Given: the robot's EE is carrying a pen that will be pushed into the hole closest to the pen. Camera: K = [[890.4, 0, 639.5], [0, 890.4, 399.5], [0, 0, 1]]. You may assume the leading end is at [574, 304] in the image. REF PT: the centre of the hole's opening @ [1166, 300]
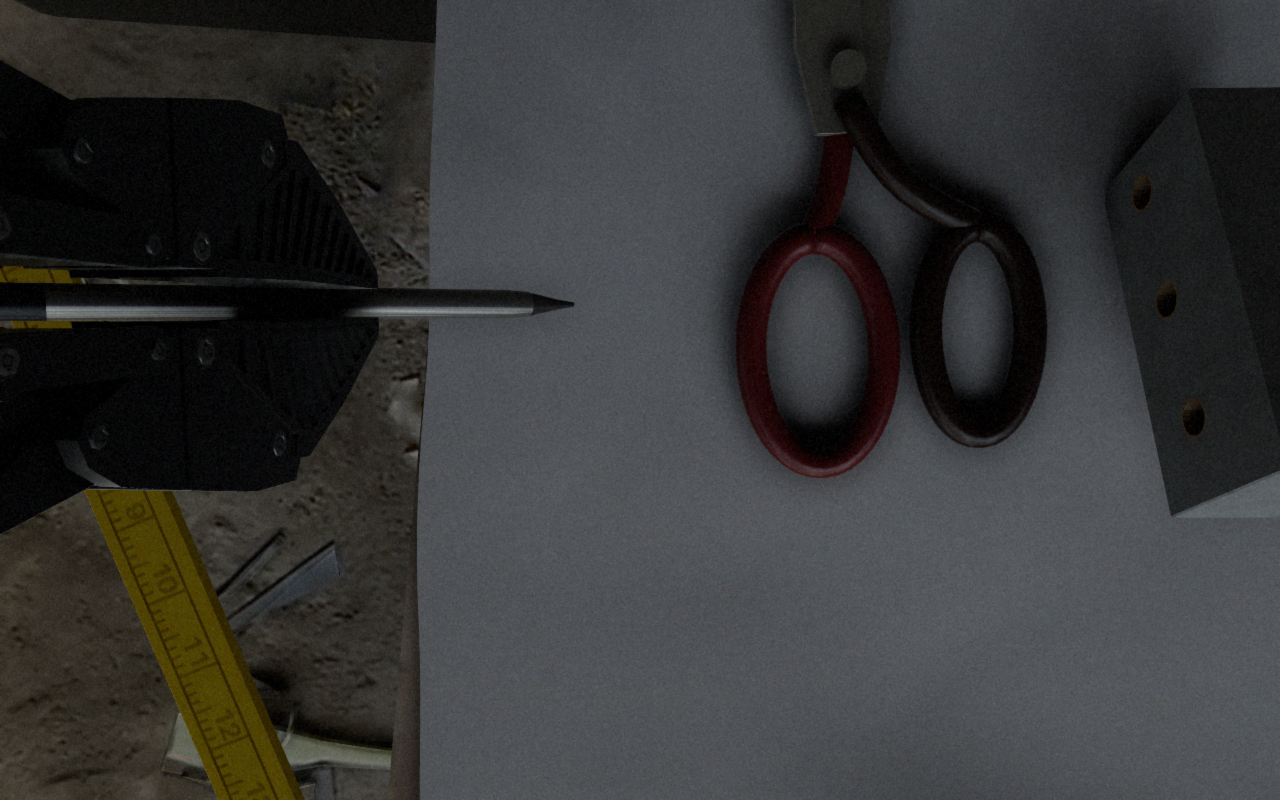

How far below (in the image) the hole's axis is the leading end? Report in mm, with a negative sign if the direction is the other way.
0

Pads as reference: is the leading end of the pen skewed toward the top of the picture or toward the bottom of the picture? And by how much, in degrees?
0.0°

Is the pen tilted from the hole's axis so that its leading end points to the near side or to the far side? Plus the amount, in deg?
far side, 35.0°
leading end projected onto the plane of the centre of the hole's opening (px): [1159, 300]

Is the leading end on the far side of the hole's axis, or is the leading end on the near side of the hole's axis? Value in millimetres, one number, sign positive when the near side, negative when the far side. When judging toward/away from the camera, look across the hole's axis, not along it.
-3

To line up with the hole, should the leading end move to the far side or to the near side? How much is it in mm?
near side, 3 mm
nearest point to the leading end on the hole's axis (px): [573, 303]

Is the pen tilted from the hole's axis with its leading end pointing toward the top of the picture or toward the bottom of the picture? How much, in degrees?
down, 0.5°
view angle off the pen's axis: 59.9°
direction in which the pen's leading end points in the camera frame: [0.83, -0.06, 0.56]
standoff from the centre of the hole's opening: 157 mm
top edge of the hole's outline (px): [1167, 282]
